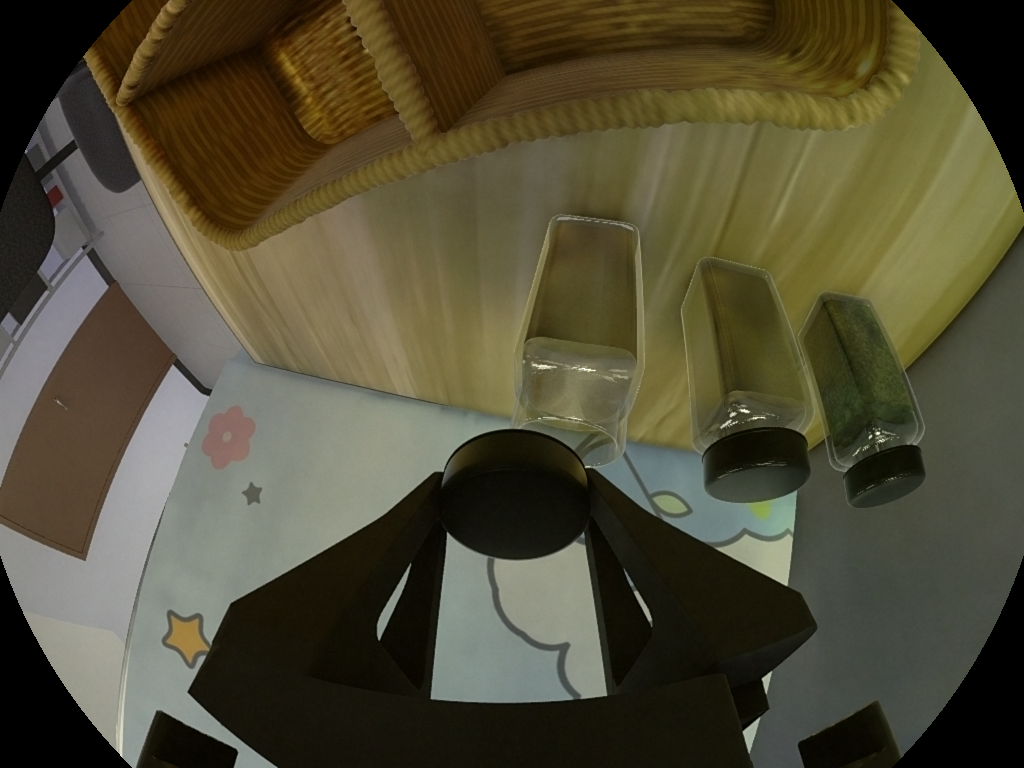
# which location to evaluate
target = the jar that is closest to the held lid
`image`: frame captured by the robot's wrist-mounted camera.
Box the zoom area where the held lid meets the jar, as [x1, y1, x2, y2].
[310, 290, 700, 680]
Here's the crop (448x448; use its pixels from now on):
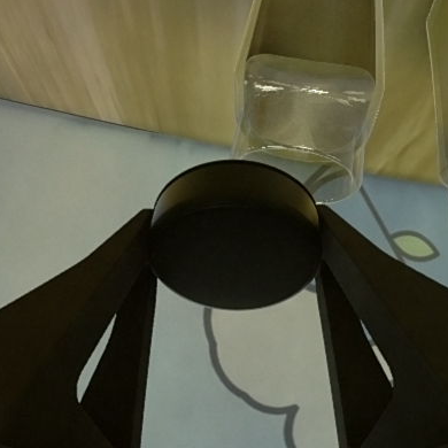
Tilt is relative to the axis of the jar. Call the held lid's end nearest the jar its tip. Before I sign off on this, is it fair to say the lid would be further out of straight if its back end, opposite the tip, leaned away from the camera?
No
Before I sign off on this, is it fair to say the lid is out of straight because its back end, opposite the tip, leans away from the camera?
No
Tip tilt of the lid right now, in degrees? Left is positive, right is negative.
+8.3°
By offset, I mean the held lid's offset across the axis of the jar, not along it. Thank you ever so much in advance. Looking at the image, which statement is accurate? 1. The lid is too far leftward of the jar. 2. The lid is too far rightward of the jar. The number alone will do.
1
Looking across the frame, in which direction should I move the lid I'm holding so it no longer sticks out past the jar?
To the right.
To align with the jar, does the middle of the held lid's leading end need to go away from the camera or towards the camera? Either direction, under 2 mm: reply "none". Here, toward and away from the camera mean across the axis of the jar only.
none
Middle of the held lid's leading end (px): (235, 225)
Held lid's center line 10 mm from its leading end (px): (234, 254)
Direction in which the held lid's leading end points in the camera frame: [0.04, -0.48, 0.87]
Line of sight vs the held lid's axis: 44.7°
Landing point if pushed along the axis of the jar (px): (247, 171)
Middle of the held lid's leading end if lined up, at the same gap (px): (285, 235)
